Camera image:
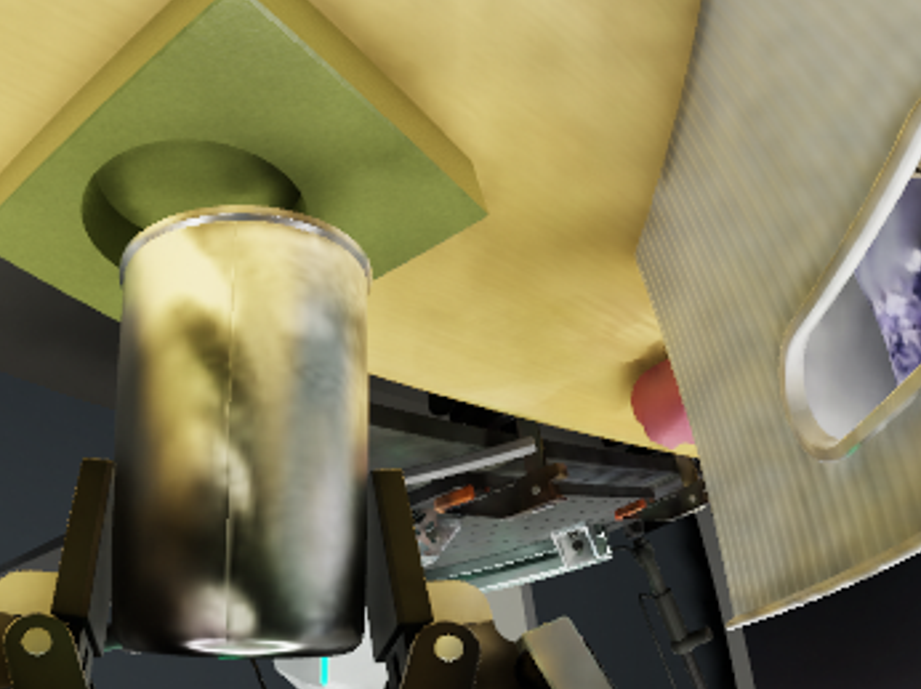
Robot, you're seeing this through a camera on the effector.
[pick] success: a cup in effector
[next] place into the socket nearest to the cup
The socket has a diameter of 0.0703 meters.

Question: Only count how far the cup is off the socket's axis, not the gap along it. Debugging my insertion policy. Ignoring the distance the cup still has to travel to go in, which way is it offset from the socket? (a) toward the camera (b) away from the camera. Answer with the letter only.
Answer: a

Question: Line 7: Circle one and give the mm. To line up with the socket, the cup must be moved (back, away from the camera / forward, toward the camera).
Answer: Back, away from the camera, 14.4 mm

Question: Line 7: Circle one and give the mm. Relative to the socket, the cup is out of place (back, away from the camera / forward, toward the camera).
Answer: Forward, toward the camera, 14.4 mm

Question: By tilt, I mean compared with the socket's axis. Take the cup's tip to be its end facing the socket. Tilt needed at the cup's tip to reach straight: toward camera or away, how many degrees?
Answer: Away, 4°

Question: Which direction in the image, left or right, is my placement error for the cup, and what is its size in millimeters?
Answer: Right, 15.3 mm

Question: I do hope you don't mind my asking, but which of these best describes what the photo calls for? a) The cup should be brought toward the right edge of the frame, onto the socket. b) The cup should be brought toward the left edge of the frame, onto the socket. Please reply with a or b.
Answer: b

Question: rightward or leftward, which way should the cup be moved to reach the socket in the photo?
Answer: leftward
